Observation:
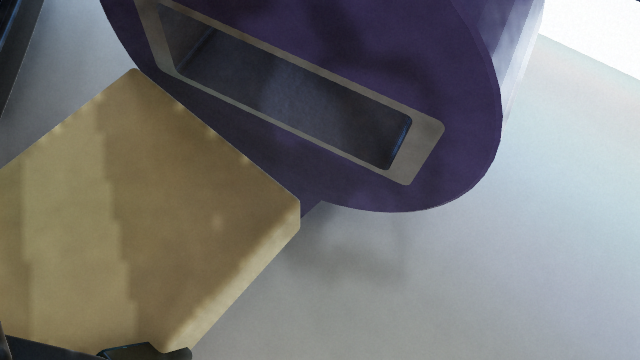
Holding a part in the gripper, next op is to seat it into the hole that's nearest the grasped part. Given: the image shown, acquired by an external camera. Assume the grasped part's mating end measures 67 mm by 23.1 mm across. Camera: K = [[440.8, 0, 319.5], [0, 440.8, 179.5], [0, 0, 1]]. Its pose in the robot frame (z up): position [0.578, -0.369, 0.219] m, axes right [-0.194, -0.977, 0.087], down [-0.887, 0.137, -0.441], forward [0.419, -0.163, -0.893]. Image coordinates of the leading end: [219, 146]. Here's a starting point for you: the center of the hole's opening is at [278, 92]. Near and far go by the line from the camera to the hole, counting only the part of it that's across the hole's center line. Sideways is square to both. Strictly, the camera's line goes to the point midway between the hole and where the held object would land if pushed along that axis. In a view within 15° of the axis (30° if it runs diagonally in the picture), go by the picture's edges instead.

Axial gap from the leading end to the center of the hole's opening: 13 mm

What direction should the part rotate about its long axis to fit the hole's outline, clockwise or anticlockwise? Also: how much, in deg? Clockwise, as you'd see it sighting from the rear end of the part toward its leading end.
Clockwise, 1 degree

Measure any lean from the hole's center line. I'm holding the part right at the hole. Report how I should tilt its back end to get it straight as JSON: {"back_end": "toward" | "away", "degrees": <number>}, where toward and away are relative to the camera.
{"back_end": "toward", "degrees": 8}

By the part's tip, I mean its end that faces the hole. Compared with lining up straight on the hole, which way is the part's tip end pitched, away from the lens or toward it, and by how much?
Toward the lens, 8°
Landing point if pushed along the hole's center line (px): [242, 115]

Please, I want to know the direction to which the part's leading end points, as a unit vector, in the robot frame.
[0.63, -0.78, 0.06]

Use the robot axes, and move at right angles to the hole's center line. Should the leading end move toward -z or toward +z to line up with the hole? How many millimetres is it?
+z, 20 mm
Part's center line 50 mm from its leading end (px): [85, 271]

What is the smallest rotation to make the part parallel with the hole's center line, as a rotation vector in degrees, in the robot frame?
[2, 3, 14]

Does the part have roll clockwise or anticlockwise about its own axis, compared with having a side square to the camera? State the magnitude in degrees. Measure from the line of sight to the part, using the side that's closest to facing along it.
Anticlockwise, 27 degrees

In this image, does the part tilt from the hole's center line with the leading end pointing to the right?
Yes

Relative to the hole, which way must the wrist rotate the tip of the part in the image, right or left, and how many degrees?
Left, 11 degrees

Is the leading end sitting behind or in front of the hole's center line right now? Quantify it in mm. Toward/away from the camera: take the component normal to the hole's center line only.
Behind, 24 mm

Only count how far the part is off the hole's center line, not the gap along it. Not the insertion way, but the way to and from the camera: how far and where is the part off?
24 mm too far from the camera

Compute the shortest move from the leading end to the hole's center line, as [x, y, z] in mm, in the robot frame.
[-7.9, -10.4, 20.4]
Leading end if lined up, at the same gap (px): [254, 128]
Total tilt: 14 degrees
